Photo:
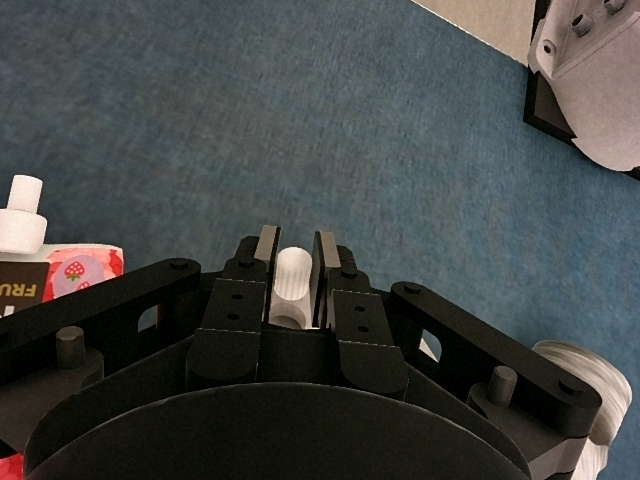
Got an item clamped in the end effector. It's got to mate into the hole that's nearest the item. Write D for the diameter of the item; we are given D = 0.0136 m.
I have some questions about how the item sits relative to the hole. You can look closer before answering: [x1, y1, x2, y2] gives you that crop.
[230, 240, 350, 360]
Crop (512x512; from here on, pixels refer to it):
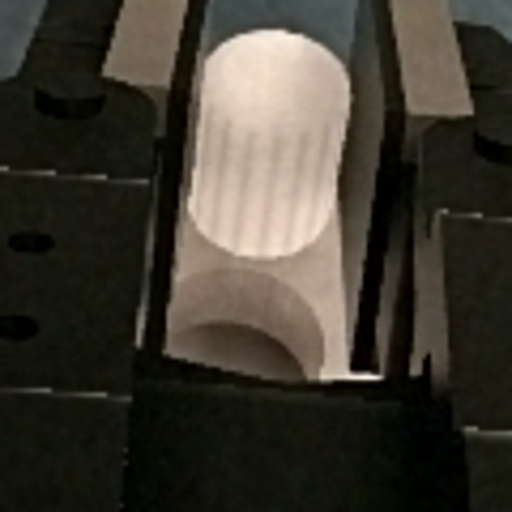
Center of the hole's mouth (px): (234,345)
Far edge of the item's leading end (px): (267,157)
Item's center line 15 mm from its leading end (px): (273,101)
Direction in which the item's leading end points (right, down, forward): [-0.14, 0.72, 0.68]
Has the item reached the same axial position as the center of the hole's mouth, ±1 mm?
No
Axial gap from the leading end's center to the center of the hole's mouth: 19.0 mm
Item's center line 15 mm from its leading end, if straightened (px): (274,116)
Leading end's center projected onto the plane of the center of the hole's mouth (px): (238,312)
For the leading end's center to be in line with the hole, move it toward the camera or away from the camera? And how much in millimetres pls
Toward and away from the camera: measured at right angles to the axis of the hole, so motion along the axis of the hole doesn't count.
Toward, 3.8 mm
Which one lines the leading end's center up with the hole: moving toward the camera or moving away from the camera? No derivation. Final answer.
Toward
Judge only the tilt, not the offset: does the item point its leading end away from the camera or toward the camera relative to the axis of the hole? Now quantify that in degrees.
Toward, 7°
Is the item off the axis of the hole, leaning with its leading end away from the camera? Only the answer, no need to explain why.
No
